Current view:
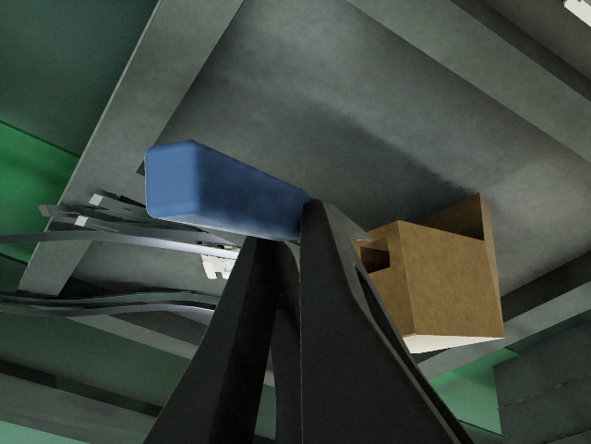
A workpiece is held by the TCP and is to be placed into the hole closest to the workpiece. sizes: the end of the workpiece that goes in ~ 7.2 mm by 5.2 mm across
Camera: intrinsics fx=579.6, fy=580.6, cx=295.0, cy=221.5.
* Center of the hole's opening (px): (374, 256)
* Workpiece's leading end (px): (366, 239)
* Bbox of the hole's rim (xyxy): [359, 236, 391, 275]
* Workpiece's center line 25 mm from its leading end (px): (345, 232)
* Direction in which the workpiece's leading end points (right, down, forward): [0.35, 0.10, 0.93]
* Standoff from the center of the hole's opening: 5.9 mm
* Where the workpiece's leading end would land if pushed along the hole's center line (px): (378, 241)
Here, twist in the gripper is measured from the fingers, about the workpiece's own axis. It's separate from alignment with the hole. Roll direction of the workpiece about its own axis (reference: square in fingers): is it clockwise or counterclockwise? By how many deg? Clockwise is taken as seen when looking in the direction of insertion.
16 degrees clockwise
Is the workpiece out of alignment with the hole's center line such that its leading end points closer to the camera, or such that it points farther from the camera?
Farther
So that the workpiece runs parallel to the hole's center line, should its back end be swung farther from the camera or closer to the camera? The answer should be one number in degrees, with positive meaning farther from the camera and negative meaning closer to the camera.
+28
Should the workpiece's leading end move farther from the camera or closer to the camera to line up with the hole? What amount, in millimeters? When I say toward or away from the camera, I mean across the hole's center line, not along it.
0.6 mm farther
